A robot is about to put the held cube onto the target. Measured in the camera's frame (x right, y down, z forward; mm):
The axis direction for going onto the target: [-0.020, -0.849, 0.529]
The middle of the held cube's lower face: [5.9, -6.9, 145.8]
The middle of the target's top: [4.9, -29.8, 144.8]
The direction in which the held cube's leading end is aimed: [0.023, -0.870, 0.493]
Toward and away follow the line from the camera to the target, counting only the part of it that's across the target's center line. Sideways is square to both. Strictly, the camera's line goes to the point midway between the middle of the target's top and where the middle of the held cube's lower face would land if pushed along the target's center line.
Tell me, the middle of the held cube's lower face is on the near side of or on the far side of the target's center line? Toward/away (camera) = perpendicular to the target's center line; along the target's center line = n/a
far side
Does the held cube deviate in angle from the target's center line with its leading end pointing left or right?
right
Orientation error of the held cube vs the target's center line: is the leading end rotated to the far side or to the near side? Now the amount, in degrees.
near side, 2 degrees
